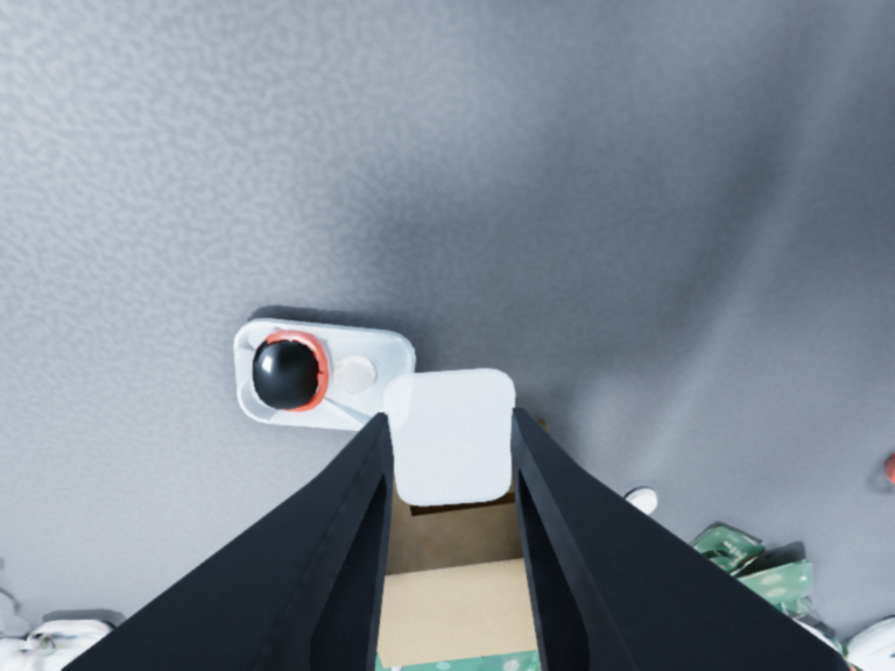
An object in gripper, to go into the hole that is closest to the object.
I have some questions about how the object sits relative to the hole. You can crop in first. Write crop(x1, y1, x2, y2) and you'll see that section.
crop(330, 270, 610, 550)
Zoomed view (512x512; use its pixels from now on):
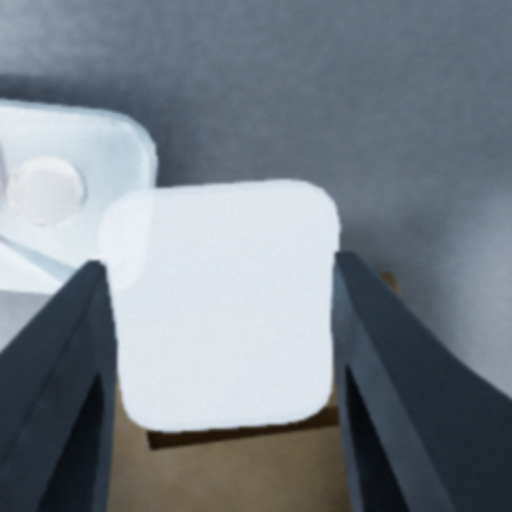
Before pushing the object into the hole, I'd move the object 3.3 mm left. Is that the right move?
Not yet. That move goes the wrong way. Tilt the object's tail end 5° left and 8° away from the camera, pivoting on its leading end. Shift the object 3.3 mm right. Then slide it straight in.
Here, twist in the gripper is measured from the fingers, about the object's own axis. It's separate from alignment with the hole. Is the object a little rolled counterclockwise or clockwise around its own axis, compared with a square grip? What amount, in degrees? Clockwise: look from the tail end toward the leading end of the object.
Counterclockwise, 3°
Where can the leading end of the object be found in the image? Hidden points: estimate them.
[229, 423]
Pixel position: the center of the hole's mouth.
[251, 427]
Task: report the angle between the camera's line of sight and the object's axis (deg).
36°
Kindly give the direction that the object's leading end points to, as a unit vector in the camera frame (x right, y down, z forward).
[0.04, 0.82, 0.57]
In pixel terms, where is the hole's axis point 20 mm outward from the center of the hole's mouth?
[234, 328]
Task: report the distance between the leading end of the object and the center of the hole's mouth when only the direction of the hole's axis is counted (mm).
1.5 mm
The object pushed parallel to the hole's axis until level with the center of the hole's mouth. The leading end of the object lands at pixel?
[230, 430]
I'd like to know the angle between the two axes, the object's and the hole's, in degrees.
10°
